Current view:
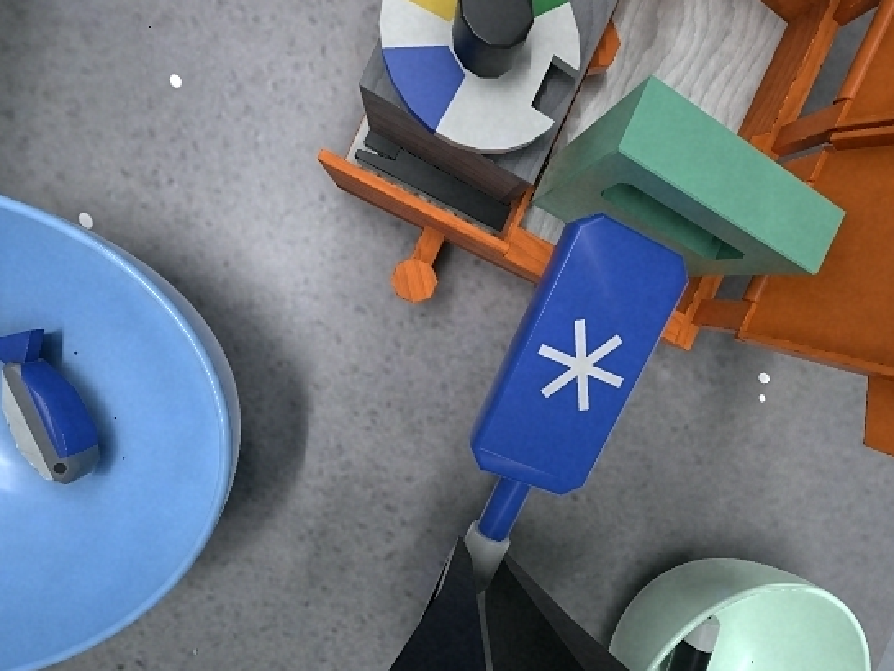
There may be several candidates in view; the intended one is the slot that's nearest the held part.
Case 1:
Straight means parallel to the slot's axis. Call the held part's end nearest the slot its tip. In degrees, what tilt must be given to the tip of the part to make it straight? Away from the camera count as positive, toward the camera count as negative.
+6°
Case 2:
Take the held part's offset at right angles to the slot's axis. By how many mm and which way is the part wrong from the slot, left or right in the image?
8 mm left
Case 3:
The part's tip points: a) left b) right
b
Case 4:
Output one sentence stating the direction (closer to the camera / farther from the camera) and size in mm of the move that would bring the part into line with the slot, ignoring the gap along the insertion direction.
Move it 2 mm farther from the camera.
